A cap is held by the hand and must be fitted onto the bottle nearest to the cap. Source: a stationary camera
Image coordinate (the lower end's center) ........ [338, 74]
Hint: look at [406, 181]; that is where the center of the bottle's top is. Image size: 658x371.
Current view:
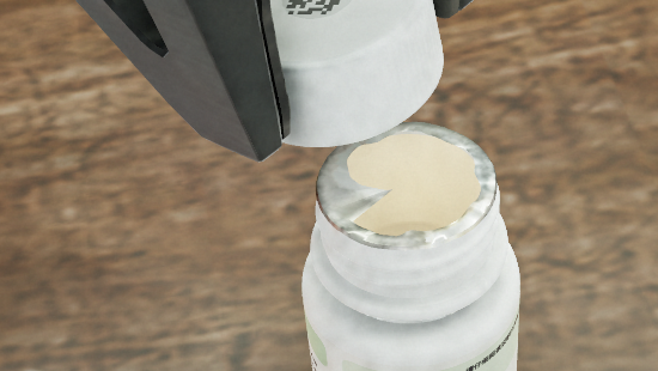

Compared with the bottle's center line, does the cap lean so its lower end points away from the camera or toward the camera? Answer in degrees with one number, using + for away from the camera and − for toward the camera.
0

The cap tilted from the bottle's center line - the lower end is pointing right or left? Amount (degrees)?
right, 7°

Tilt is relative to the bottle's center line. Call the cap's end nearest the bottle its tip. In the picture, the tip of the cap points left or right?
right

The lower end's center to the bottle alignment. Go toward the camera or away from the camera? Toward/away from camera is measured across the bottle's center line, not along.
toward

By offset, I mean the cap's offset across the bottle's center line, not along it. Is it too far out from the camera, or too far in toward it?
Too far out from the camera, 6.7 mm.

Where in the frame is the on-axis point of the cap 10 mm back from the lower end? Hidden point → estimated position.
[321, 7]

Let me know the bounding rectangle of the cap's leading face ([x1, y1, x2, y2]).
[234, 5, 443, 148]

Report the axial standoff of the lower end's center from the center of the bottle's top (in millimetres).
12.0 mm

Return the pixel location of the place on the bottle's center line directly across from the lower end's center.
[402, 107]
